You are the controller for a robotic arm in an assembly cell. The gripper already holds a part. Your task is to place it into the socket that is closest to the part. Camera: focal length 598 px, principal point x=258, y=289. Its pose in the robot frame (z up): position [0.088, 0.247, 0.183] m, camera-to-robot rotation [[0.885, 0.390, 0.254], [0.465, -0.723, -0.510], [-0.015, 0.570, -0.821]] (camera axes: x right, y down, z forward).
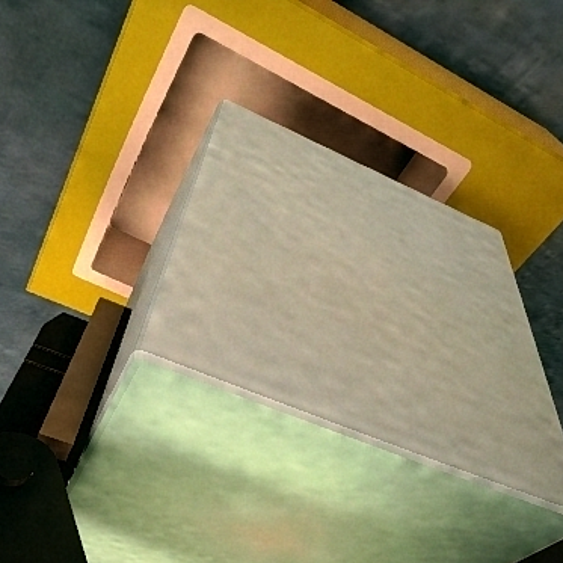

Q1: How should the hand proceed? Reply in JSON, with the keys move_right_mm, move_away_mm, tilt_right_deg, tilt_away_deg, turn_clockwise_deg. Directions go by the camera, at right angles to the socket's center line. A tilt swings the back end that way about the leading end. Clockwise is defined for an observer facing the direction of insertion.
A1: {"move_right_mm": -8.8, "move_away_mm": -5.8, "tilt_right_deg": 5, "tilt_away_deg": -8, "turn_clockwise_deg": 2}
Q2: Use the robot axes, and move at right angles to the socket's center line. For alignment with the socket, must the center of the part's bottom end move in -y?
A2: no
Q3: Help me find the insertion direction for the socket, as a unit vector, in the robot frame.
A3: [0.00, 0.00, -1.00]
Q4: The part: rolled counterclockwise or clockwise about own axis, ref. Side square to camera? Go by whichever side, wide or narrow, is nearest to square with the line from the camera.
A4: clockwise
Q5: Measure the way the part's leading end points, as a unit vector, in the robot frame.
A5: [0.01, 0.16, -0.99]
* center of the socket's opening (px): x=259, y=222
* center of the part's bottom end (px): x=293, y=273
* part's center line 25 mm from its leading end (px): x=286, y=346
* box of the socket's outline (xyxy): [88, 28, 451, 360]
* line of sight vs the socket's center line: 28°
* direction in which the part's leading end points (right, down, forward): [0.10, -0.67, 0.73]
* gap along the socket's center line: 17 mm
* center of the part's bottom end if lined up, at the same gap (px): x=258, y=255
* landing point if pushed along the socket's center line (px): x=291, y=240
